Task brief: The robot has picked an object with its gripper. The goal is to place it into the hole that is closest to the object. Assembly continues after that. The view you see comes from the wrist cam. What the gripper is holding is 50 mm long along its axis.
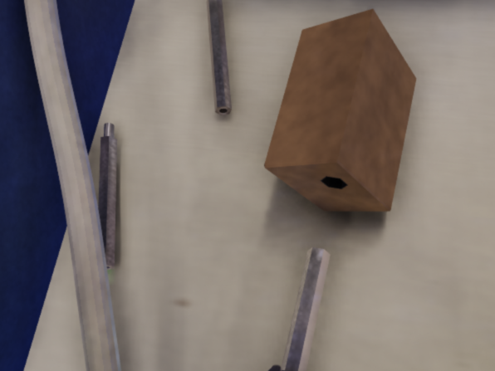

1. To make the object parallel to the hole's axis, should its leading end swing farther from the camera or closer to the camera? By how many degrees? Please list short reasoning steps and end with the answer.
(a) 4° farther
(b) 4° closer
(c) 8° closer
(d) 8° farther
If it were straight, the object would be seen about 77° from end-on
It's seen about 69° from end-on
Its tail end leans 77 - 69 = 8° closer to the camera, so its leading end points farther from the camera
So: c
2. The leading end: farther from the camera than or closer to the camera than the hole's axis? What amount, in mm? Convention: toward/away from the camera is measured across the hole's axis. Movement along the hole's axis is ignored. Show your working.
Leading end at [319, 252], hole at [334, 182]
Gap along the axis ≈ 18.1 mm
Pushed straight in, it lands at [335, 183]
Its miss has a component of 0.8 px farther from the camera
Scale that way ≈ 1.51 px/mm
Offset = 0.8 / 1.51 = 0.5 mm
So: farther, 0.5 mm
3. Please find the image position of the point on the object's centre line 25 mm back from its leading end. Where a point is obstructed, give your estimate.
[296, 357]
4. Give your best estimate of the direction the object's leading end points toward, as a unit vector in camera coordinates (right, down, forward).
[0.21, -0.89, 0.40]
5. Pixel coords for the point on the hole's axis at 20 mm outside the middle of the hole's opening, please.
[316, 259]
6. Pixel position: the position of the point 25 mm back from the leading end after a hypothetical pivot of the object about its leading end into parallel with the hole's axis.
[294, 357]
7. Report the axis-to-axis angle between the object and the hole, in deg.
8°
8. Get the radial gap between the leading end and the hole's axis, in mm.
0.6 mm
